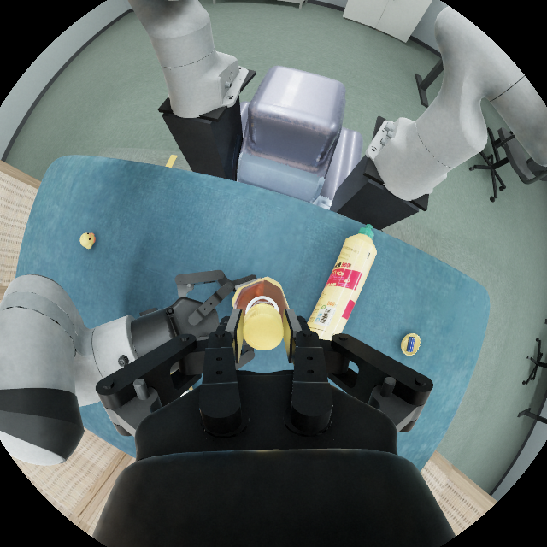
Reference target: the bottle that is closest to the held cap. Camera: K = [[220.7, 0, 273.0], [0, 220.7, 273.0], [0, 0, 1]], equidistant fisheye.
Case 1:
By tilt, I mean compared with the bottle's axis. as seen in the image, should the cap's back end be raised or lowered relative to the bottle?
it should be raised.
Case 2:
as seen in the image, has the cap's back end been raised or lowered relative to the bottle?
it's been lowered.
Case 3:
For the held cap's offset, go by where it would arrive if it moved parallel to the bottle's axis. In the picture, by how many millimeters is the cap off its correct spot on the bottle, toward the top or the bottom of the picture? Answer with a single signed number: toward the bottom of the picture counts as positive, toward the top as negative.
+2.5 mm
